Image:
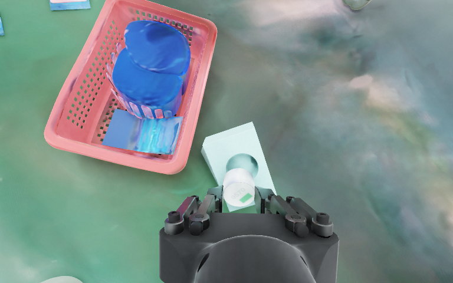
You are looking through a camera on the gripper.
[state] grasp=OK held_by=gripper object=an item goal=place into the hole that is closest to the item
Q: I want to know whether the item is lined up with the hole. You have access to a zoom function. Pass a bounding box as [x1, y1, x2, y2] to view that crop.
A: [180, 120, 280, 220]
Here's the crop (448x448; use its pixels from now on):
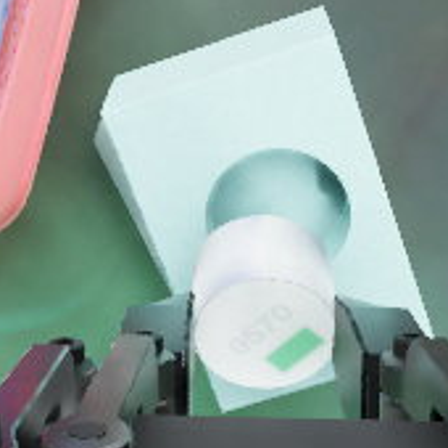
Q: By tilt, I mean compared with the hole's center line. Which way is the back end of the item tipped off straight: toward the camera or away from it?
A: The back end is tipped away from the camera.
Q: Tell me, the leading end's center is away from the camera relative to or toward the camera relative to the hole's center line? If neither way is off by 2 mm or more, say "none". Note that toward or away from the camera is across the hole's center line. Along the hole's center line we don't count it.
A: away
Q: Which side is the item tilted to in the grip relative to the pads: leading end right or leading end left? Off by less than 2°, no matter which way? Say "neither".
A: neither
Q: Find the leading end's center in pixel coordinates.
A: (261, 271)
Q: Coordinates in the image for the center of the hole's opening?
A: (277, 217)
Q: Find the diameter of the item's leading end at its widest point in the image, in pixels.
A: 138 px
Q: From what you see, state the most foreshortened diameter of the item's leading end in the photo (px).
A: 110 px
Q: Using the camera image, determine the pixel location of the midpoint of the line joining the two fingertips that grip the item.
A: (259, 304)
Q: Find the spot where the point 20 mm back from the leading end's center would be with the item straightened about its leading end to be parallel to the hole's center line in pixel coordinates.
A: (263, 314)
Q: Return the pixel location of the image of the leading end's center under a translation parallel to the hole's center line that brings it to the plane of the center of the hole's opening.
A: (260, 257)
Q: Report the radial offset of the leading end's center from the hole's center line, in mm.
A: 11.2 mm
